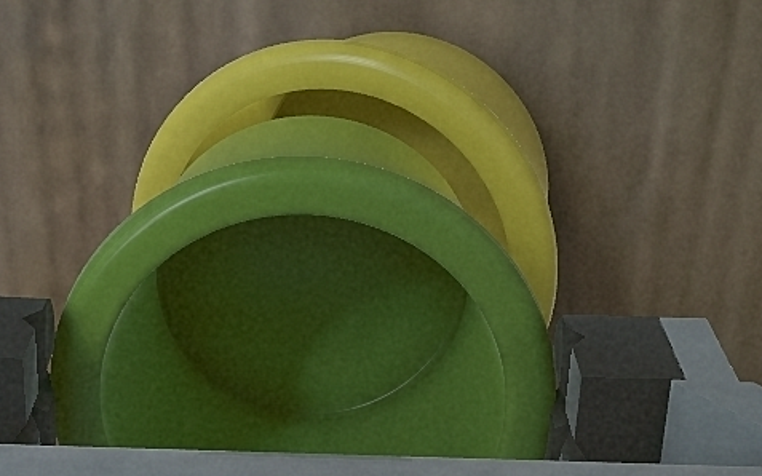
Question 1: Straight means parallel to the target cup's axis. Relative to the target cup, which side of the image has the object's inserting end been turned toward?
Left
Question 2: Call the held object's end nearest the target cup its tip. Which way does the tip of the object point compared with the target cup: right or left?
Left
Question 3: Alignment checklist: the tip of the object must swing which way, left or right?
right
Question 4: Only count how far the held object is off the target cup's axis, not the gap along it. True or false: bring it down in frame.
True
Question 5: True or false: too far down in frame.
False
